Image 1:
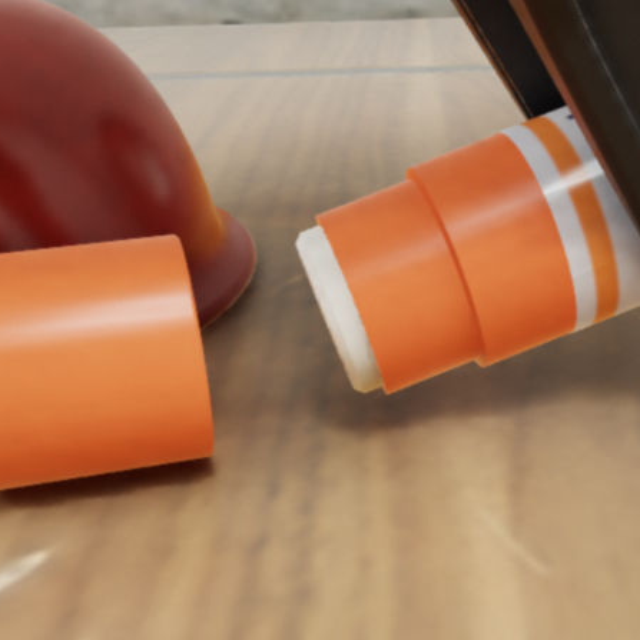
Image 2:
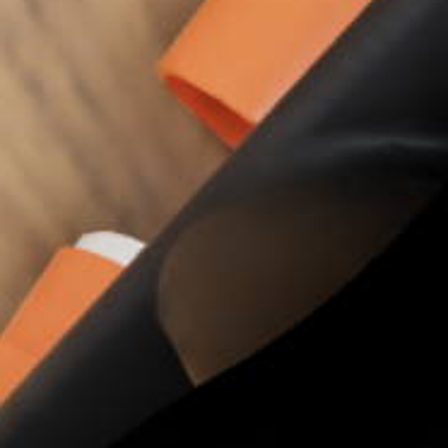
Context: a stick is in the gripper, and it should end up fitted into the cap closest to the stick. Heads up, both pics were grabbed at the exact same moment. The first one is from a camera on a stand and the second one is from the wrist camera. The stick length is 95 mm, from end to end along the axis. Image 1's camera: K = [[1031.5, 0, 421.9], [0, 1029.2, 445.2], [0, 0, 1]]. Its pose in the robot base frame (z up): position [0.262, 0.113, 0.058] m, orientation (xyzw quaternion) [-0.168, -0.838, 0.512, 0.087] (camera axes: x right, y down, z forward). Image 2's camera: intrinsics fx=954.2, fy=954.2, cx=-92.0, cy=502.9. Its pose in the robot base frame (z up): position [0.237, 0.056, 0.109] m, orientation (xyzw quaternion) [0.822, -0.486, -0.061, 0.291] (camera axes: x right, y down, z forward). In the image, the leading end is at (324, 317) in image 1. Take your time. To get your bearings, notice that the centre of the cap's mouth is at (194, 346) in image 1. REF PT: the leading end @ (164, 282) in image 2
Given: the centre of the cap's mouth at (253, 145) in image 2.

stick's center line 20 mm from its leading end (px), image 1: (475, 257)
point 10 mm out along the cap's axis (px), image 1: (278, 335)
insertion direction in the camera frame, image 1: [-0.95, 0.16, -0.26]
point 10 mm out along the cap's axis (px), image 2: (188, 226)
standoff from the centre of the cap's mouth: 16.1 mm
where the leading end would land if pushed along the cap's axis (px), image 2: (267, 156)
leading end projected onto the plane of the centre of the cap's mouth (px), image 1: (191, 334)

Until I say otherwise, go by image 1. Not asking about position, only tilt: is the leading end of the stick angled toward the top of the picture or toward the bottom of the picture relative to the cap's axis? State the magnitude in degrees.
down, 13.8°

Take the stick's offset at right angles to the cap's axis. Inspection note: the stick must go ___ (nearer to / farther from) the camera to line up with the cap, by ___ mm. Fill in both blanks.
Nearer to, 1.2 mm

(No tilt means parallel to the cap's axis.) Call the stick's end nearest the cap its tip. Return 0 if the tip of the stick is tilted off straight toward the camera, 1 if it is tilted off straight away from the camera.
1

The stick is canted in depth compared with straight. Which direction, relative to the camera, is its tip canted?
Away from the camera

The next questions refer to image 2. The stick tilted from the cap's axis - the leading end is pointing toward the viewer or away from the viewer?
away

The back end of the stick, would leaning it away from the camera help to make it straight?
Yes

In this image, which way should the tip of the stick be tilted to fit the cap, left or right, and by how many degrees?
Right, 4.9 degrees

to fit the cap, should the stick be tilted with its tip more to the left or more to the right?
right
